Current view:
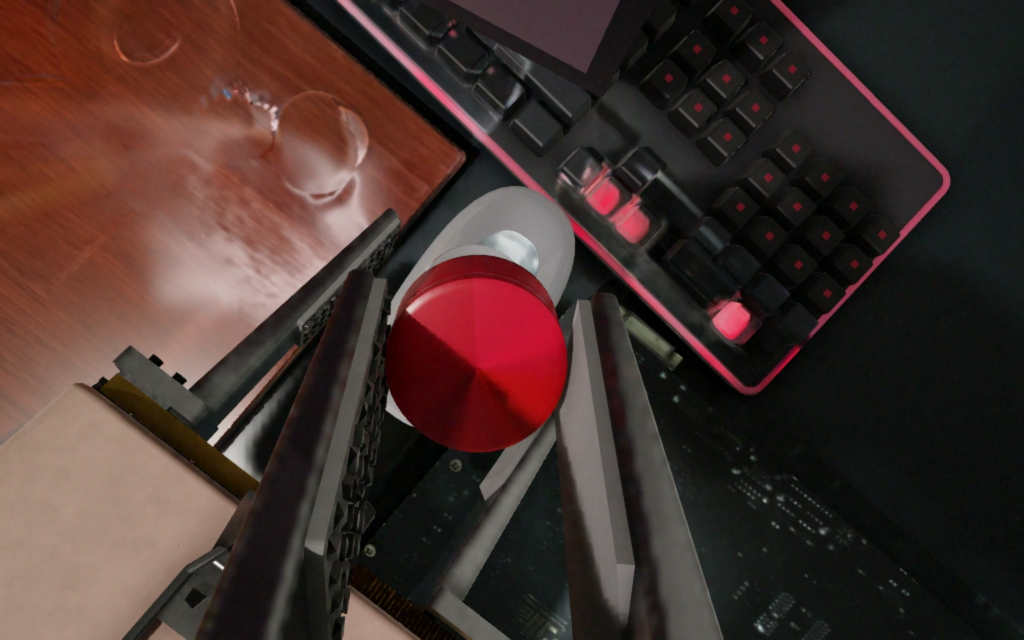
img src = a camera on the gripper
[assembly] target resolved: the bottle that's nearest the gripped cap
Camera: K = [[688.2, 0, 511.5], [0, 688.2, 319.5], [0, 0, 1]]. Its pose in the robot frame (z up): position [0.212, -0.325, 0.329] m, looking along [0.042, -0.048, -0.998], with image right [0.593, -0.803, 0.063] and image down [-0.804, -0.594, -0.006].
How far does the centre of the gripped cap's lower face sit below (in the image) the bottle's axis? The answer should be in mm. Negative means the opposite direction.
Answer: 7.4
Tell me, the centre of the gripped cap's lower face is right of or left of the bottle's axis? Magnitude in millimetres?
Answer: right, 0.4 mm
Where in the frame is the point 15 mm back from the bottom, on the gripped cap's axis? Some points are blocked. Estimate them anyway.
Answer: (477, 363)
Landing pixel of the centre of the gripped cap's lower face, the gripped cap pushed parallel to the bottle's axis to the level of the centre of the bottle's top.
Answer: (475, 334)
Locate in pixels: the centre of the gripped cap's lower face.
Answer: (477, 336)
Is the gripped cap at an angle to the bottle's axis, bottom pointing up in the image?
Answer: yes
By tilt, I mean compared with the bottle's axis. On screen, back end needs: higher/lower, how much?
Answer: Higher, 16°
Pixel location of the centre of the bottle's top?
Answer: (474, 300)
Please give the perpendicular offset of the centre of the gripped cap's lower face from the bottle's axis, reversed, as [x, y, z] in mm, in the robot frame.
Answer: [5.7, 4.7, 0.0]
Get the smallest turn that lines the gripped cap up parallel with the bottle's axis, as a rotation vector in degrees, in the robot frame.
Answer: [-9, 13, 0]
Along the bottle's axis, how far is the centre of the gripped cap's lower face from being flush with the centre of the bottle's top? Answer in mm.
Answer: Unclear when looking along the axis: roughly 17 to 34 mm. A look from the side would settle it.
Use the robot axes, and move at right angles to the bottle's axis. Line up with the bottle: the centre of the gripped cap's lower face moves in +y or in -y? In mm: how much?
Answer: +y, 4.7 mm
